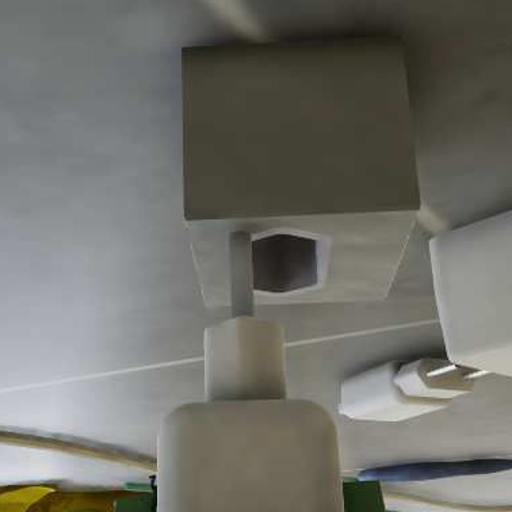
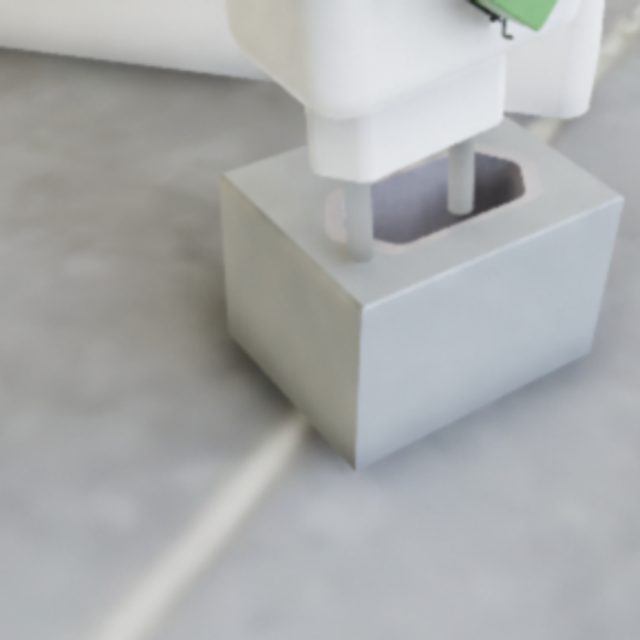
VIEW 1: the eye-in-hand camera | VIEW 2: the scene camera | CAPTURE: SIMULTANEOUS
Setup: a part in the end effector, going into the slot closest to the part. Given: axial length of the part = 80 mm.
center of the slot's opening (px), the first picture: [280, 266]
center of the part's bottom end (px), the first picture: [241, 258]
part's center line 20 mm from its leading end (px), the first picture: [245, 362]
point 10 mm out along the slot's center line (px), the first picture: [282, 315]
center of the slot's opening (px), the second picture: [435, 195]
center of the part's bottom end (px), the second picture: [411, 230]
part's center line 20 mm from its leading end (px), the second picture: [409, 116]
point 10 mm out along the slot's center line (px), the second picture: [440, 140]
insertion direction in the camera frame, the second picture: [-0.05, 0.74, 0.68]
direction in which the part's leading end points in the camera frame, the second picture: [0.03, 0.70, 0.71]
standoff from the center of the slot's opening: 2 mm
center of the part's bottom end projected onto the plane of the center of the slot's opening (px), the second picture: [410, 239]
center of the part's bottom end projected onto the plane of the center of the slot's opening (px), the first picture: [240, 249]
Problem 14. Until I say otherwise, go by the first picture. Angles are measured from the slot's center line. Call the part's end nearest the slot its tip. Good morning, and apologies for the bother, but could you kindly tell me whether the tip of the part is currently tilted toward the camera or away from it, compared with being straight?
Away
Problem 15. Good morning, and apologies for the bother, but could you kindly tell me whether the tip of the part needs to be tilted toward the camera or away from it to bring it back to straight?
Toward
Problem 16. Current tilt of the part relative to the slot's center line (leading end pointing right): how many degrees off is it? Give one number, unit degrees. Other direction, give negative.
0
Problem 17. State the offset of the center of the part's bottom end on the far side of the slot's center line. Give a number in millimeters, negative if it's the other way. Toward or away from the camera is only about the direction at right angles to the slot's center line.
-10
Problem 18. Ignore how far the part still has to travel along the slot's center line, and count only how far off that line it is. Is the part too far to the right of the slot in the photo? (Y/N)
N
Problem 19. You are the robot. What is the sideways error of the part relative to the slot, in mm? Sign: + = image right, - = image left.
-7 mm
